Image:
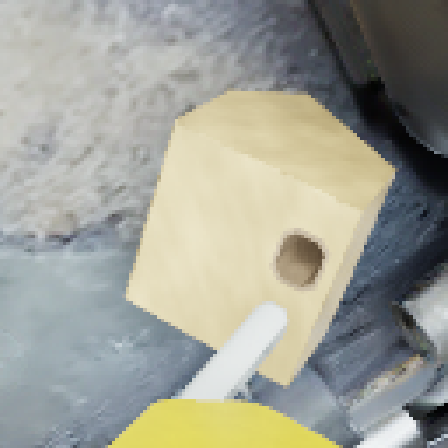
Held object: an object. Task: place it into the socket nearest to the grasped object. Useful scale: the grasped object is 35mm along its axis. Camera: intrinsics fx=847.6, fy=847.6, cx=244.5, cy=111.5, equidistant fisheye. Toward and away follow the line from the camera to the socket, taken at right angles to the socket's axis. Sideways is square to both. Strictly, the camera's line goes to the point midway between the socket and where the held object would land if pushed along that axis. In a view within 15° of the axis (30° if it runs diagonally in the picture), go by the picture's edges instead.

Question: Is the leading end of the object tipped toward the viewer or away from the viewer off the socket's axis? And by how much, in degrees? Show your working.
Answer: If it were straight, the object would be seen about 36° from end-on
It's seen about 53° from end-on
Its rear end leans 53 - 36 = 17° away from the viewer, so its leading end points toward the viewer
Answer: Toward, 17 degrees
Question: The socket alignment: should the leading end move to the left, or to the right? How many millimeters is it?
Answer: Left, 3.1 mm
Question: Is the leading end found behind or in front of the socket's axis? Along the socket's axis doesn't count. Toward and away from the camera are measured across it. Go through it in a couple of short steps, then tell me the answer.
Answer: Leading end at (276, 314), socket at (299, 260)
Gap along the axis ≈ 25.0 mm
Pushed straight in, it lands at (328, 252)
Its miss has a component of 24.1 px toward the viewer
Scale that way ≈ 4.64 px/mm
Offset = 24.1 / 4.64 = 5.2 mm
Answer: In front
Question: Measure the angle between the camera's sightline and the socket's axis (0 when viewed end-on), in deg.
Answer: 32 degrees
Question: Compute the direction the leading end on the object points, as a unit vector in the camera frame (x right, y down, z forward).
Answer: [0.53, -0.46, 0.71]
